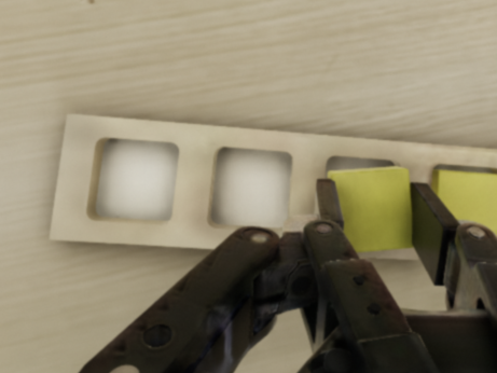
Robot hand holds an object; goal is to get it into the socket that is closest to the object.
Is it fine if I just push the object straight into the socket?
No. Turn the object 8° clockwise, as seen from its rear end. Then slide it straight in.

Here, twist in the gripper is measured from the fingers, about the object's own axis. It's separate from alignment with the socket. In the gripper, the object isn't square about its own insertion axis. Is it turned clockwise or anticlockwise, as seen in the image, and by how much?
anticlockwise, 6°

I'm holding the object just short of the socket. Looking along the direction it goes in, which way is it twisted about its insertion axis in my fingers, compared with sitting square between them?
Counterclockwise
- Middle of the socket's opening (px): (361, 197)
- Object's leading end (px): (364, 204)
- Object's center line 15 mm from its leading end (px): (372, 210)
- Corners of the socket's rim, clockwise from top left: (326, 154), (401, 160), (396, 239), (320, 234)
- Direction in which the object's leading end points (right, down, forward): [-0.09, 0.09, 0.99]
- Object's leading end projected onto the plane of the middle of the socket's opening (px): (358, 199)
